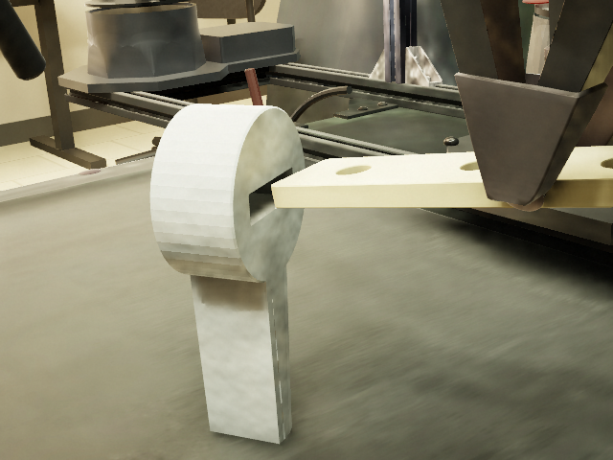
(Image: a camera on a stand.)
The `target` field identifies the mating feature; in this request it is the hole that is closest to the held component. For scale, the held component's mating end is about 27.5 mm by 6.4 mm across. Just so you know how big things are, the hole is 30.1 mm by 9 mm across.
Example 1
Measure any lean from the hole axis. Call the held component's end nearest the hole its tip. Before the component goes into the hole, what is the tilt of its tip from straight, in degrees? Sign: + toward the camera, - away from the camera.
-15°

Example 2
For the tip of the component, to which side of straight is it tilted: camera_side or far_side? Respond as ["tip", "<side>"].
["tip", "far_side"]

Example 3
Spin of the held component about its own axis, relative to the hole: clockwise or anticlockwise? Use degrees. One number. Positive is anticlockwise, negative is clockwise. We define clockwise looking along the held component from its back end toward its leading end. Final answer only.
2

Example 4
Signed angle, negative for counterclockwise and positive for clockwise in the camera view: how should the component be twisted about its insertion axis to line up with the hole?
2°

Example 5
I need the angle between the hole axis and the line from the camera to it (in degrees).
66

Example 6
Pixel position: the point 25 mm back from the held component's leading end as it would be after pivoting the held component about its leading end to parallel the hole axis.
(383, 188)

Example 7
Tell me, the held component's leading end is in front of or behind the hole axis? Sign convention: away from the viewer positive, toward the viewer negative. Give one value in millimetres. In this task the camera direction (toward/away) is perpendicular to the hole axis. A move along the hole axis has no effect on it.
-0.4

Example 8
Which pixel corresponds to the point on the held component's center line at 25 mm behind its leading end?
(372, 181)

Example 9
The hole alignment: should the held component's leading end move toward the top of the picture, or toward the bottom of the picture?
Down

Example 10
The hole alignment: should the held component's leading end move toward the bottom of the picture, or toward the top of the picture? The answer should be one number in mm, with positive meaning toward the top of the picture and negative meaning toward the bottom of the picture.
-4.0

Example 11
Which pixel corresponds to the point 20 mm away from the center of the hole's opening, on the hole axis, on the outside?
(337, 199)

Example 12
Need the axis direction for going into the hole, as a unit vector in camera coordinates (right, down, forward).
[-0.92, -0.08, 0.38]

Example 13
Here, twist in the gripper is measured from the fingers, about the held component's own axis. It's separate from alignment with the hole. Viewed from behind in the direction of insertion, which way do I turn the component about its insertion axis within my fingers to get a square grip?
Clockwise

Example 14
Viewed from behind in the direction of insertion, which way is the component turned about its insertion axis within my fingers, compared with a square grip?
Anticlockwise

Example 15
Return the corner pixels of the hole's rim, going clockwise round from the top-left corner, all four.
(248, 194), (292, 166), (293, 195), (250, 226)

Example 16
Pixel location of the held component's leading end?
(298, 182)

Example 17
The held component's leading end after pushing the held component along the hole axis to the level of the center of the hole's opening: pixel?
(272, 181)

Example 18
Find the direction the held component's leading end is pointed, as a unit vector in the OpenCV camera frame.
[-0.79, -0.01, 0.61]

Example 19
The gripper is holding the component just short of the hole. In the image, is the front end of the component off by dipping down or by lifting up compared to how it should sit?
down

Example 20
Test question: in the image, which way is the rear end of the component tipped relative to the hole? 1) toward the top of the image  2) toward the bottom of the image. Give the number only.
1

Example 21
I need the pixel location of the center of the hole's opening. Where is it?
(272, 195)
